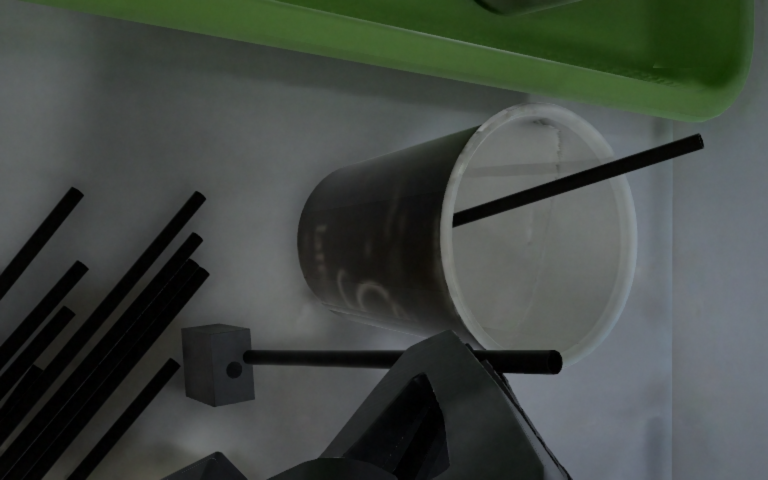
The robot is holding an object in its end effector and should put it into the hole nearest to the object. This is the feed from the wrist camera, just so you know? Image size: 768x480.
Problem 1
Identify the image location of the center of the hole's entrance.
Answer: [234, 370]
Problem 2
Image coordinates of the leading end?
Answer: [249, 357]
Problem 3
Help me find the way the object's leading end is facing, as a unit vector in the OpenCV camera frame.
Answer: [-0.59, 0.11, 0.80]
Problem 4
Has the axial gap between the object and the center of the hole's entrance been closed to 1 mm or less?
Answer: yes
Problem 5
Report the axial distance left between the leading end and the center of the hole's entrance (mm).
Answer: 0.3
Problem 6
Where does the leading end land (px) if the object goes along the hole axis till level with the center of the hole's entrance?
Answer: [249, 357]
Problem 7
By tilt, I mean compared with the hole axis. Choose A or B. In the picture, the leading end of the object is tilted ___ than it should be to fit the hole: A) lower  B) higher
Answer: A
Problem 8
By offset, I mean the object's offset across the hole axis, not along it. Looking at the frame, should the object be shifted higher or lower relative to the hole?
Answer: Lower
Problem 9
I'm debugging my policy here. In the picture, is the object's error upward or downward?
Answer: Upward
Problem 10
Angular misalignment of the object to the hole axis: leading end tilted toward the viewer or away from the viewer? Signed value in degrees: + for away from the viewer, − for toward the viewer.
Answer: -1
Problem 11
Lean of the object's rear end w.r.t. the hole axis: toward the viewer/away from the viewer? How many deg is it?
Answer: 1° away
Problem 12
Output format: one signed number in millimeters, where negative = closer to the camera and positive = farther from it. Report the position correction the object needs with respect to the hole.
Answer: -3.3
